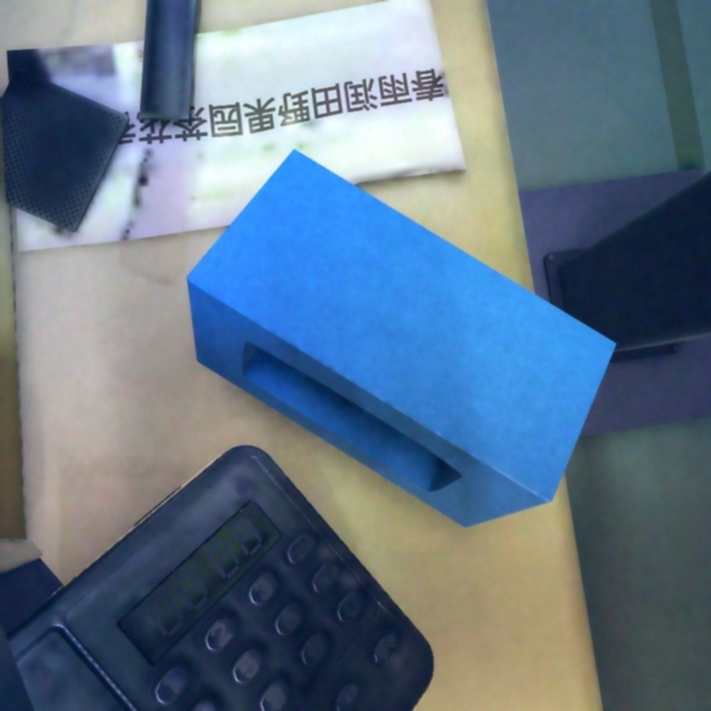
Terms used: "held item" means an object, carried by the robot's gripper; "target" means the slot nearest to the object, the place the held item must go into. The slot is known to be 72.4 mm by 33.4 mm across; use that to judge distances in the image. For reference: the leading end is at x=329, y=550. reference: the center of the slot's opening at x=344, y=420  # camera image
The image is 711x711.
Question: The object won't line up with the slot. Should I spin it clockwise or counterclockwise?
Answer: Spin it 11° counterclockwise.

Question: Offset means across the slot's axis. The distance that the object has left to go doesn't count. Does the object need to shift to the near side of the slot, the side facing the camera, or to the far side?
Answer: far

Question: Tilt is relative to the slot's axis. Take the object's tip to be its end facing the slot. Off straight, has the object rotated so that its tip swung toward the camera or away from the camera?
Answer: Away from the camera

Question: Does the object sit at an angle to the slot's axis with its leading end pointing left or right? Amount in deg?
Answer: 13° right

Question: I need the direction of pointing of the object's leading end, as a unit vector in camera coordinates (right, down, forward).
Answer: [0.64, -0.55, 0.54]

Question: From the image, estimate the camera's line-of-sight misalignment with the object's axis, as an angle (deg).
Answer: 71

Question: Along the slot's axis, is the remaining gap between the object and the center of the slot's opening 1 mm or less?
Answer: no

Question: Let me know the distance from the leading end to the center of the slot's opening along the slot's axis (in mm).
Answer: 37

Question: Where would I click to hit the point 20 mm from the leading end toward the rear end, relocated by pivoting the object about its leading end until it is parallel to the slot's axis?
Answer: x=285, y=628

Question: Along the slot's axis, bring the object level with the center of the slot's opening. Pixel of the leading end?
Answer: x=398, y=426
